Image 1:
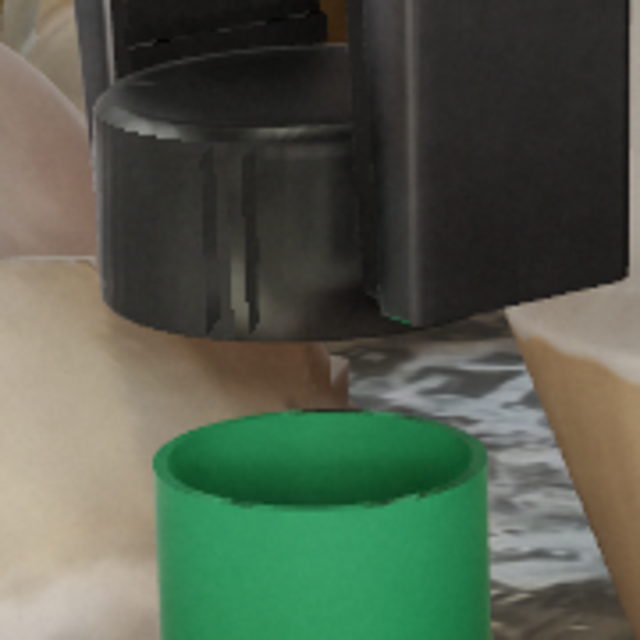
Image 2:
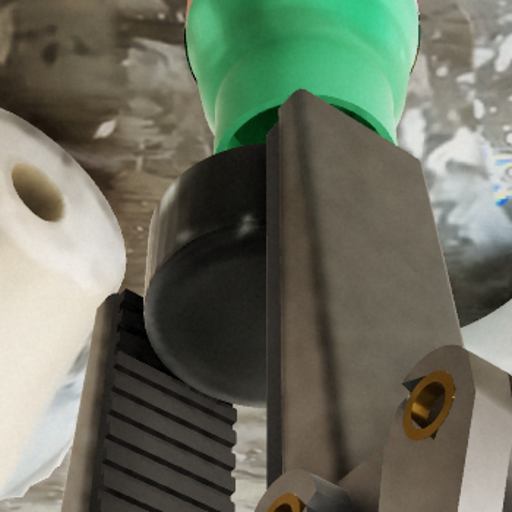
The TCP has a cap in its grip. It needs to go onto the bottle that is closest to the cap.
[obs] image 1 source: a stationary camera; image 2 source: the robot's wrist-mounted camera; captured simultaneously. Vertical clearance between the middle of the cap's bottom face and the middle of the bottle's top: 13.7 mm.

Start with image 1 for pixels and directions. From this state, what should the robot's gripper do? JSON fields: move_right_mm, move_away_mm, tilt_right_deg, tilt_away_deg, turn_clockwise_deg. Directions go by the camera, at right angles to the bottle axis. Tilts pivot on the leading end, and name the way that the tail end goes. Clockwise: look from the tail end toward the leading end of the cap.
{"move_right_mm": 0.3, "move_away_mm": -5.4, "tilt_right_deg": 0, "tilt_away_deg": 0, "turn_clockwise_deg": 0}
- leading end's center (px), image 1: (309, 284)
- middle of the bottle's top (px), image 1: (318, 457)
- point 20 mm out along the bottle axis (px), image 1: (311, 228)
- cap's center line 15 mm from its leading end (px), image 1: (302, 112)
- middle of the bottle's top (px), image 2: (305, 172)
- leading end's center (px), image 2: (272, 241)
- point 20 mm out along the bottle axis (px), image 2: (308, 258)
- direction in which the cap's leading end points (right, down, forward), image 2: [0.04, -0.66, 0.75]
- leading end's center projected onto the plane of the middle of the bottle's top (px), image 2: (272, 184)
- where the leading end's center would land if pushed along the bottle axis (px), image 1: (314, 438)
